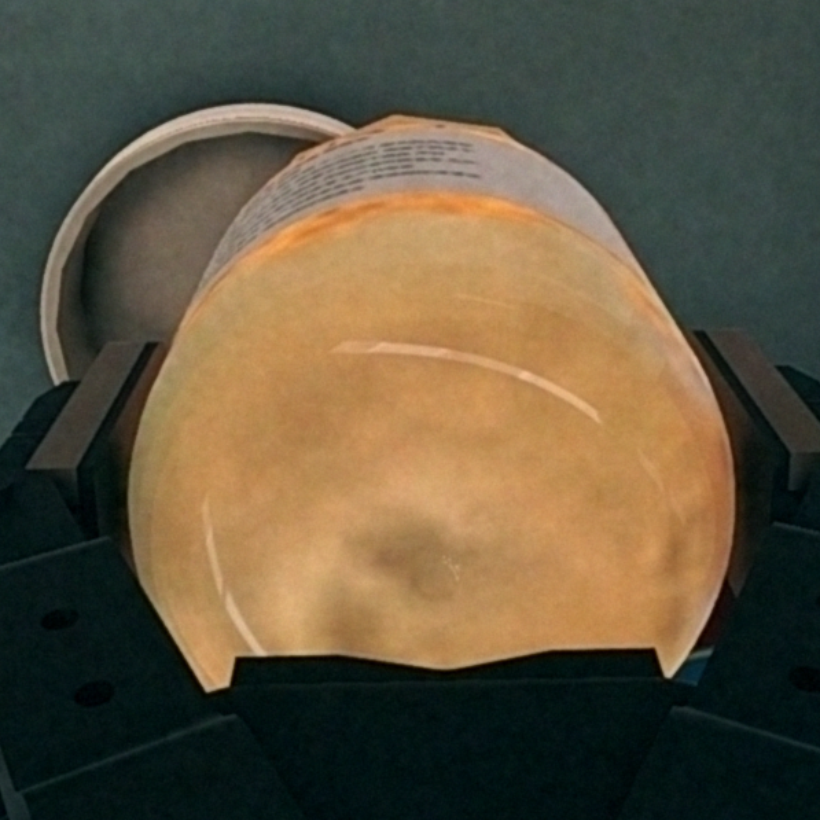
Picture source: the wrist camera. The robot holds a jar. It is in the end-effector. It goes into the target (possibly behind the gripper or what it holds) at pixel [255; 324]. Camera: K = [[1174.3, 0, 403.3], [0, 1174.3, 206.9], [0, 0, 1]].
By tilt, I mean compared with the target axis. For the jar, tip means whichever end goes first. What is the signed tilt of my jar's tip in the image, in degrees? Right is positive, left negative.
3.9°
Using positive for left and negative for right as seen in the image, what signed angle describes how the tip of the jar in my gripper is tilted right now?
-3.9°
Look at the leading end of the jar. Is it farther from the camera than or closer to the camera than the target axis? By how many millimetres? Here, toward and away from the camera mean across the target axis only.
Closer, 3.1 mm
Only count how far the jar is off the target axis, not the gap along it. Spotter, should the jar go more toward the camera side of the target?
No
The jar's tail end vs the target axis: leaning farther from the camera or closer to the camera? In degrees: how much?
Farther, 1.1°
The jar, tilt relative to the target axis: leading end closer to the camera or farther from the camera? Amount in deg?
Closer, 1.1°
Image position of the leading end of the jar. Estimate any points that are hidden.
(419, 304)
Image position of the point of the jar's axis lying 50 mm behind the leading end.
(427, 449)
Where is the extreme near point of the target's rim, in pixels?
(241, 132)
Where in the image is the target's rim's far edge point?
(269, 500)
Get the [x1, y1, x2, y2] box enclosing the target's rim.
[57, 132, 448, 499]
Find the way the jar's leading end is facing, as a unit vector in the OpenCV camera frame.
[-0.01, -0.27, 0.96]
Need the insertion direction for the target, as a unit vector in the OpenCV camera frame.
[-0.07, -0.25, 0.97]
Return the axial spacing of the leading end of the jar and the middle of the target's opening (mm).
4.1 mm
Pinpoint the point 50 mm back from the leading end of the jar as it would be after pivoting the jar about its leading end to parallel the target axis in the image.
(455, 440)
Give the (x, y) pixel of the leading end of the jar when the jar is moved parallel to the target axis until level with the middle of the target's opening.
(417, 296)
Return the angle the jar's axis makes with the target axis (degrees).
4.1°
